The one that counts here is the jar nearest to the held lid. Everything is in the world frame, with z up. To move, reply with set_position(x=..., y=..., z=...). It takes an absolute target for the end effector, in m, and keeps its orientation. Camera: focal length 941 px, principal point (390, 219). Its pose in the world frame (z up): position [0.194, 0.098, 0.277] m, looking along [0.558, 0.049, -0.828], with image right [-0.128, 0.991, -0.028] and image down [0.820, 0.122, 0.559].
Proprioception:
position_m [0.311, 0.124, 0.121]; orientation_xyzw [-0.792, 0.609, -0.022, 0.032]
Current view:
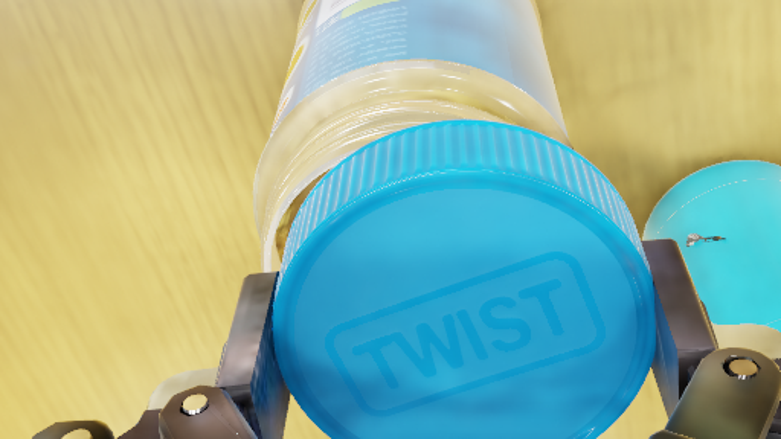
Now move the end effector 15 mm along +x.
set_position(x=0.326, y=0.124, z=0.121)
